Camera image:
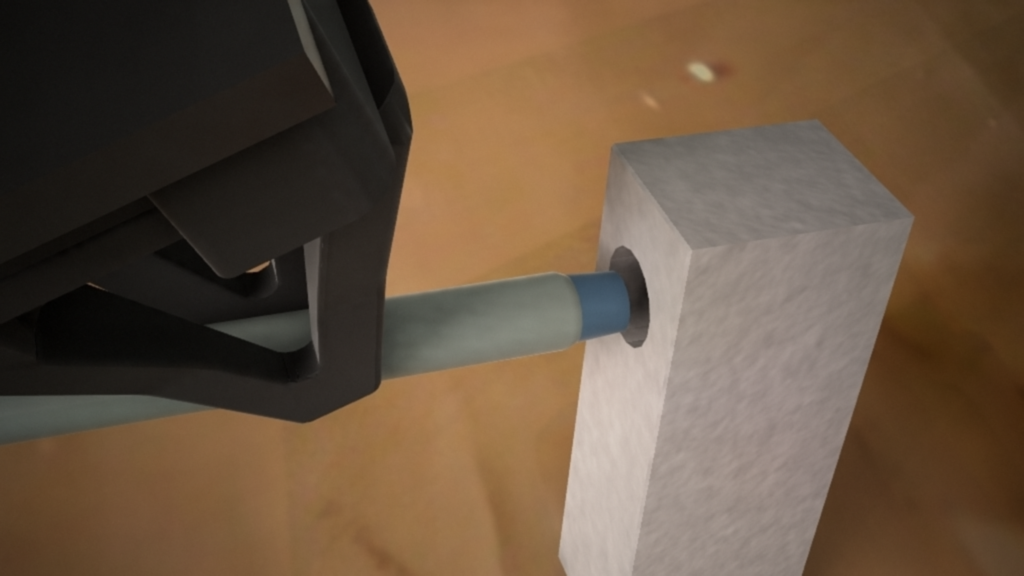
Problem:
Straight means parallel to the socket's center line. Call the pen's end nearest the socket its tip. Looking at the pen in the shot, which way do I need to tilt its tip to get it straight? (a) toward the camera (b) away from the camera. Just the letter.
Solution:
a
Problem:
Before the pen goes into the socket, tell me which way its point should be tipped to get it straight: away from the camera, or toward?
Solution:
Toward
